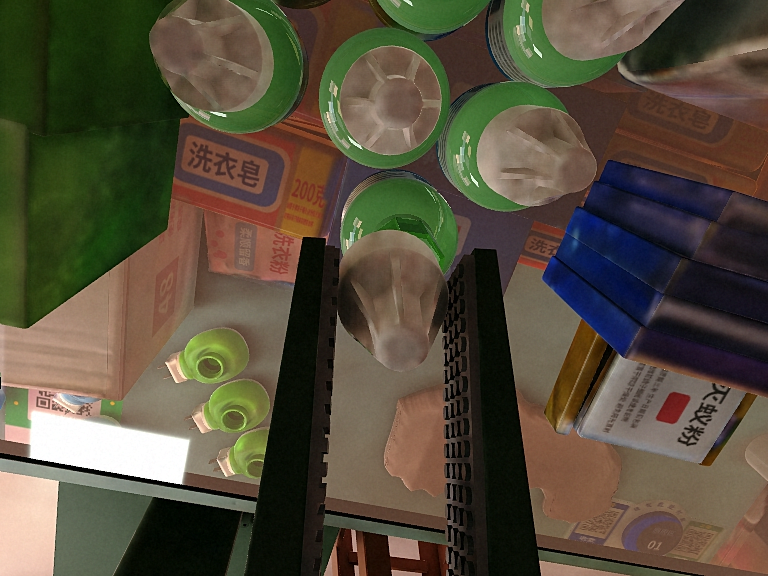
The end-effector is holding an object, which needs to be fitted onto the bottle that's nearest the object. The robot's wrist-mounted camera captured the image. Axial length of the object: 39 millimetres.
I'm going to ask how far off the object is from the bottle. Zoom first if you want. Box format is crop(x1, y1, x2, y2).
crop(260, 190, 490, 420)
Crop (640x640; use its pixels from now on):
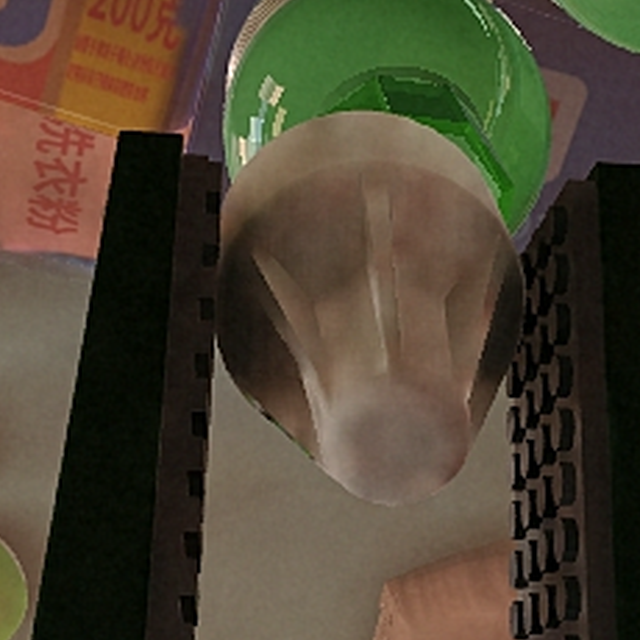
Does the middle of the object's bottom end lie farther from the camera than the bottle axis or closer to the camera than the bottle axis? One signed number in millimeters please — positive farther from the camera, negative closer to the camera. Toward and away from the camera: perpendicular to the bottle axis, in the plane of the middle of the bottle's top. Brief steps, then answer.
Leading end at [358, 250], bottle at [412, 211]
Gap along the axis ≈ 12.8 mm
Pushed straight on, it lands at [349, 206]
Its miss has a component of 21.3 px closer to the camera
Scale that way ≈ 9.11 px/mm
Offset = 21.3 / 9.11 = 2.3 mm
Answer: -2.3
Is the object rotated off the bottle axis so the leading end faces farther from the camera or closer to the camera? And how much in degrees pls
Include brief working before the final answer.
If it were straight, the object would be seen about 21° from end-on
It's seen about 20° from end-on
Its tail end leans 21 - 20 = 1° closer to the camera, so its leading end points farther from the camera
Answer: farther, 1 deg
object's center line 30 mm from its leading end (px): [385, 386]
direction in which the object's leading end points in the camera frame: [-0.06, -0.35, 0.94]
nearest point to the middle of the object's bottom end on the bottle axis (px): [427, 256]
